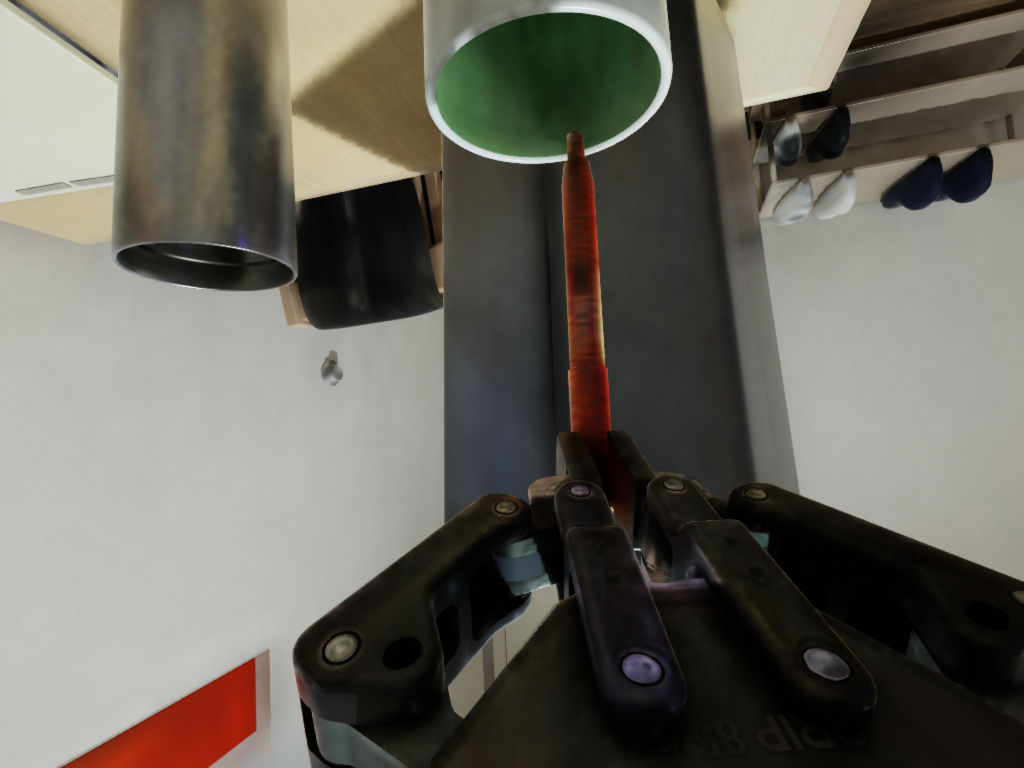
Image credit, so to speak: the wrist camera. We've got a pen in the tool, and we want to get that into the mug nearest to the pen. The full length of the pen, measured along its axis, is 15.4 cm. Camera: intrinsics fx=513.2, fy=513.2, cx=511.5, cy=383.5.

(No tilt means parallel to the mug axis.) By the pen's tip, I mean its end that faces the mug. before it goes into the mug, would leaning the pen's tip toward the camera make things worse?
no
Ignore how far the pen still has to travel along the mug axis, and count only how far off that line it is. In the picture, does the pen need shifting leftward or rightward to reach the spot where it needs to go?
It needs shifting leftward.
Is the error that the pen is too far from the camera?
Yes
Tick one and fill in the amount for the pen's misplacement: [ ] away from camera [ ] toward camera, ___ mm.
Away from camera, 17 mm
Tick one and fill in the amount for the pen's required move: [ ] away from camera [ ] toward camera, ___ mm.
Toward camera, 17 mm
